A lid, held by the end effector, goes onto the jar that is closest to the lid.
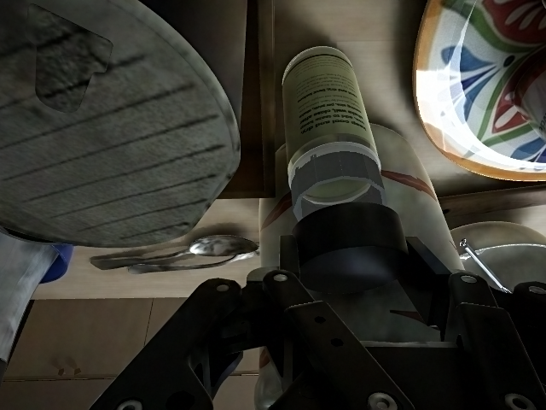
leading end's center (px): (344, 232)
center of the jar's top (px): (340, 208)
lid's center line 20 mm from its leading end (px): (351, 273)
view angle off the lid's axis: 61 deg
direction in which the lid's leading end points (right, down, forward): [-0.03, -0.82, 0.57]
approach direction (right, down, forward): [-0.02, -0.78, 0.63]
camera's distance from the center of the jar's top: 17.5 cm
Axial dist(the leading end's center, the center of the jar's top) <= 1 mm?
no
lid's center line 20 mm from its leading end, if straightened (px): (351, 271)
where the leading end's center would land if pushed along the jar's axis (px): (341, 211)
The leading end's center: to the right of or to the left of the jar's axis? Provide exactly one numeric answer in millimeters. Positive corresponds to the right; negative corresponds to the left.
0.1
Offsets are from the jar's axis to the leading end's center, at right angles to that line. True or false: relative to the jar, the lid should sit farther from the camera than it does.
False
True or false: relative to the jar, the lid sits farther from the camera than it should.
True
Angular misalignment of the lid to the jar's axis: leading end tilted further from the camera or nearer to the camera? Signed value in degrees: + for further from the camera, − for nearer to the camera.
-4
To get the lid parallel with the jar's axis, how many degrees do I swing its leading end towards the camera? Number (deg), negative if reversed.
-4
